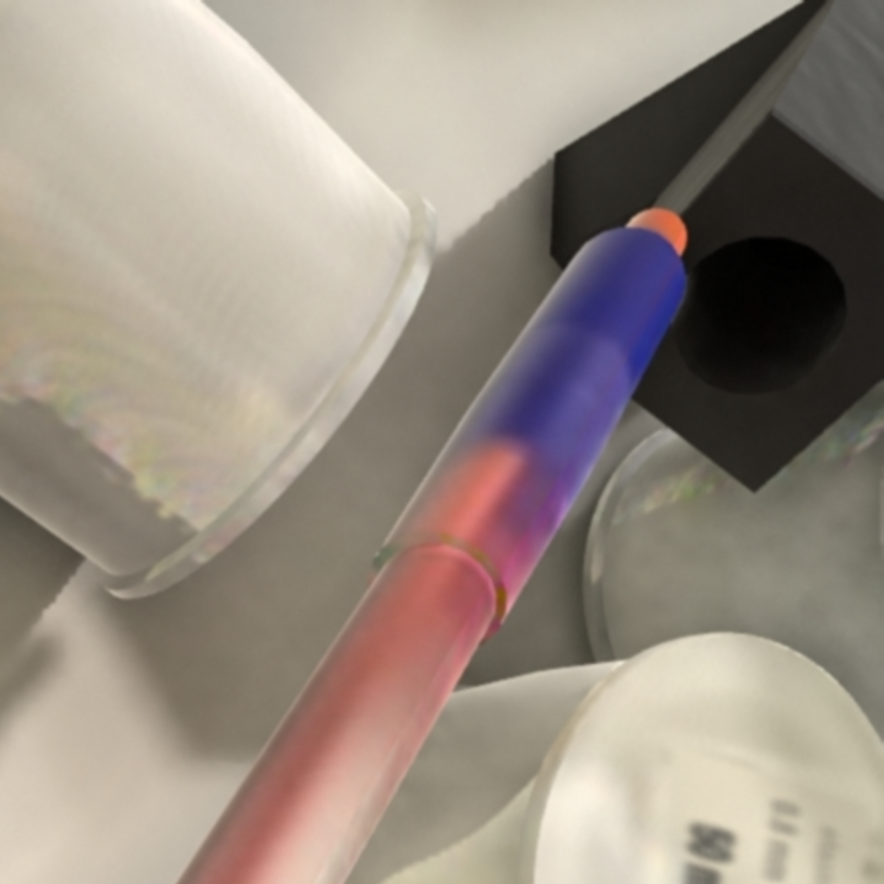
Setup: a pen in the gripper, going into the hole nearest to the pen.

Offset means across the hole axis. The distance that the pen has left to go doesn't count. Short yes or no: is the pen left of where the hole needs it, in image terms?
Yes

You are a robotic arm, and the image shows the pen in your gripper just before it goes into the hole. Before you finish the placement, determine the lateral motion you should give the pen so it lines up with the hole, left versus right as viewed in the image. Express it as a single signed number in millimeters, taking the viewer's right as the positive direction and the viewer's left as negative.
+12 mm

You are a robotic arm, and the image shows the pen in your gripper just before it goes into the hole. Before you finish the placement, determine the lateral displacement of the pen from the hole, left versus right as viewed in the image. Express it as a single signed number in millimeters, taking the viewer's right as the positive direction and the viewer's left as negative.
-12 mm

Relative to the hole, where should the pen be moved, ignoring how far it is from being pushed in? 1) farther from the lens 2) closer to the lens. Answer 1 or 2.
1

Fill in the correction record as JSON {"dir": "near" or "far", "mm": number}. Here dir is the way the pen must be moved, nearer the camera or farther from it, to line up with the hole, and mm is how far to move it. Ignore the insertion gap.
{"dir": "far", "mm": 8}
